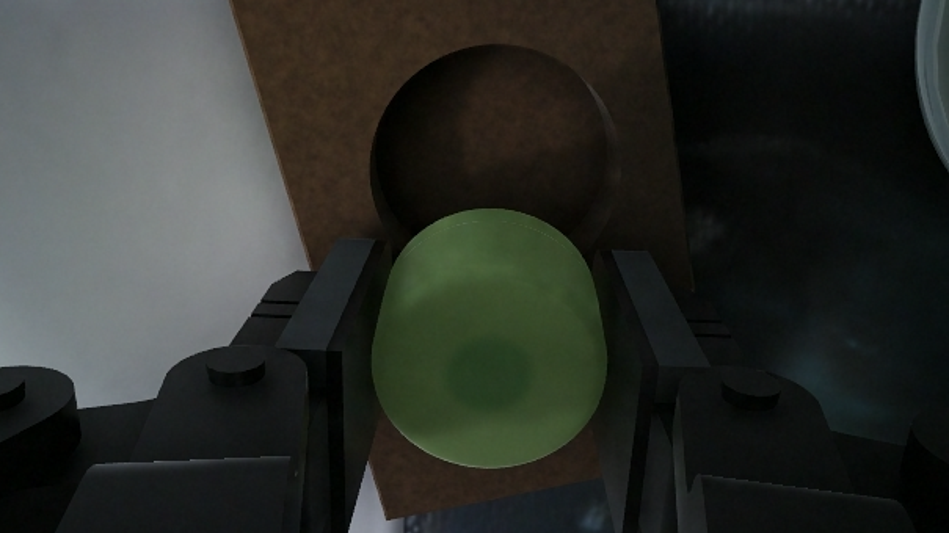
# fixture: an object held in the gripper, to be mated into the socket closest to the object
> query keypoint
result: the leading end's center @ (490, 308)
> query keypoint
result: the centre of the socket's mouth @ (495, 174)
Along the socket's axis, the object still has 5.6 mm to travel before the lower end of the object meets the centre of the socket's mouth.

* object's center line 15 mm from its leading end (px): (489, 362)
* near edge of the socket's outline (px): (474, 46)
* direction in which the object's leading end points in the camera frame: [0.02, -0.42, 0.91]
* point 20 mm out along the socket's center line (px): (506, 215)
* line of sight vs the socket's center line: 14°
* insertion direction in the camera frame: [-0.04, -0.36, 0.93]
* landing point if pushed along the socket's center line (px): (488, 292)
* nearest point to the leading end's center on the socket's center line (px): (498, 184)

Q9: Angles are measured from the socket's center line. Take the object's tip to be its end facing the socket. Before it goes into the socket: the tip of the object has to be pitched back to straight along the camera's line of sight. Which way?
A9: Away from the lens

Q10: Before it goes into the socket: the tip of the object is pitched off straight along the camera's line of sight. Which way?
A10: Toward the lens

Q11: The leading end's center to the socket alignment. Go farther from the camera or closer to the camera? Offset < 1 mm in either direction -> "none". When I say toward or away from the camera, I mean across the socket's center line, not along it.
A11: closer

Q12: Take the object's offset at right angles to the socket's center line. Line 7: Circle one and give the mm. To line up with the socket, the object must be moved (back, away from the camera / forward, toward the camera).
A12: Forward, toward the camera, 17 mm

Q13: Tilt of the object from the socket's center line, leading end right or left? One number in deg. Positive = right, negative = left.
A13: 4

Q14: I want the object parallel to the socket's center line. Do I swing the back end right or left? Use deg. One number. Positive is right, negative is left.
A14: 4
